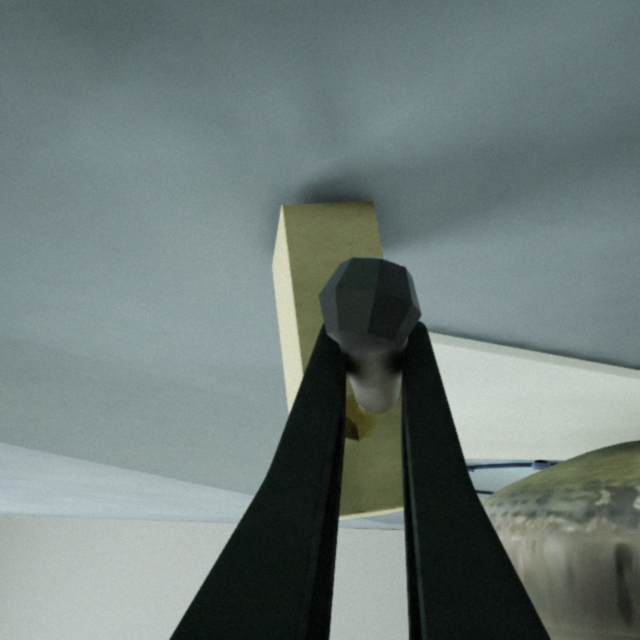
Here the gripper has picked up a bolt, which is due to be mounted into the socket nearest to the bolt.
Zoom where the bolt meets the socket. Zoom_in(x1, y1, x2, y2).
zoom_in(320, 300, 490, 470)
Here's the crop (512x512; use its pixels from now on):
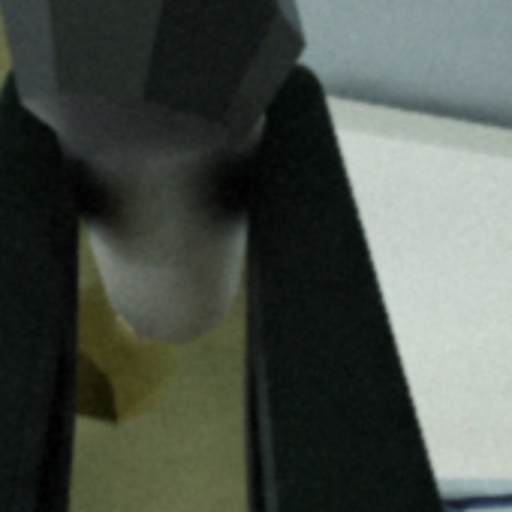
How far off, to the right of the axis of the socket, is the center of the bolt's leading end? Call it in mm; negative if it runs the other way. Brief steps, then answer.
Leading end at [171, 278], socket at [109, 351]
Gap along the axis ≈ 18.2 mm
Pushed straight in, it lands at [129, 323]
Its miss has a component of 20.7 px to the right
Scale that way ≈ 10.74 px/mm
Offset = 20.7 / 10.74 = 1.9 mm
Final answer: 1.9
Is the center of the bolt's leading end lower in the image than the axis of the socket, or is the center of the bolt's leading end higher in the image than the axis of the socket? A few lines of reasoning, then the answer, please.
Leading end at [171, 278], socket at [109, 351]
Gap along the axis ≈ 18.2 mm
Pushed straight in, it lands at [129, 323]
Its miss has a component of 29.0 px toward the top of the picture
Scale that way ≈ 10.81 px/mm
Offset = 29.0 / 10.81 = 2.7 mm
Final answer: Higher
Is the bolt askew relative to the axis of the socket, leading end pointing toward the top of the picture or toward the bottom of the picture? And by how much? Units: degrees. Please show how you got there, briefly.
Leading end at [171, 278]
50 mm back along its center line: [160, 154]
If it were straight, that would be at [350, 87]
The difference has a component of 68.1 px toward the bottom of the picture
At about 16.12 px/mm, that's 68.1 / 16.12 = 4.2 mm
Its back end leans asin(4.2 / 50) = 5° that way, so its leading end points toward the top of the picture
Final answer: Up, 5 degrees
